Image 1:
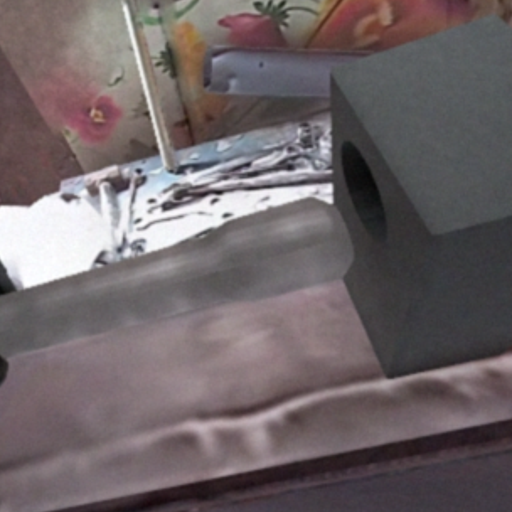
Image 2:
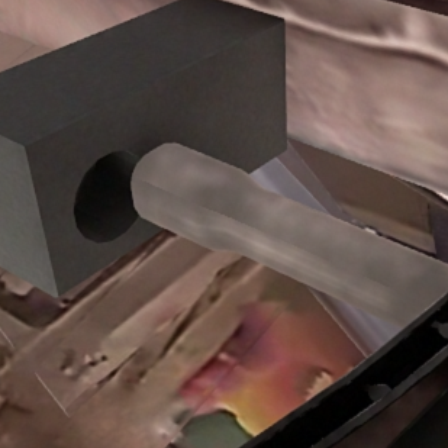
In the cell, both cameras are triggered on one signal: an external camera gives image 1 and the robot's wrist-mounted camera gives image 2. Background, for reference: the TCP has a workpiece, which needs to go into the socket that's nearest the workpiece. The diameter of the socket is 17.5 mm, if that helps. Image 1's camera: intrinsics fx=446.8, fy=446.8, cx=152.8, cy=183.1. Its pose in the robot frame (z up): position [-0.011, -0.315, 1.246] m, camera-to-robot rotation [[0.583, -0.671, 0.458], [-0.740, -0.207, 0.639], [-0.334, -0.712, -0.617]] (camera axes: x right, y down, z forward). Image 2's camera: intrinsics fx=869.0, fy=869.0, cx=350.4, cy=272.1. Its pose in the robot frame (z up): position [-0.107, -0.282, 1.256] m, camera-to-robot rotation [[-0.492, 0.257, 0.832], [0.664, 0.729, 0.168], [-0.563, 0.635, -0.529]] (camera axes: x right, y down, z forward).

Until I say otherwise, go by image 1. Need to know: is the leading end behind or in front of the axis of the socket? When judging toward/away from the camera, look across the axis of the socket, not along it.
behind

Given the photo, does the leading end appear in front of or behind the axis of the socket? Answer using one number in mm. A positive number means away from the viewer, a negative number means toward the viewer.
4

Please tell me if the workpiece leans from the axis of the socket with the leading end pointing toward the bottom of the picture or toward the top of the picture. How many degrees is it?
0°

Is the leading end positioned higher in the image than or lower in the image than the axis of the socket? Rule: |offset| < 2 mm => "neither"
lower

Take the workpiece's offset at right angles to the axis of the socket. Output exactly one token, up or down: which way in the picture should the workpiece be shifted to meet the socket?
up
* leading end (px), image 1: [342, 232]
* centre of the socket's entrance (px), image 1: [362, 191]
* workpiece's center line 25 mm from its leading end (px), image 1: [202, 271]
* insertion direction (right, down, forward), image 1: [0.94, -0.30, -0.17]
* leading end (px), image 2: [151, 177]
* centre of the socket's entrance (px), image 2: [112, 197]
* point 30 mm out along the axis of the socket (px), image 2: [239, 257]
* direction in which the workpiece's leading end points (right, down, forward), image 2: [-0.82, -0.36, 0.43]
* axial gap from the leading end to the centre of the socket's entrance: 4 mm
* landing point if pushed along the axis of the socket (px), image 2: [133, 169]
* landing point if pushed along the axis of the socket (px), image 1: [368, 225]
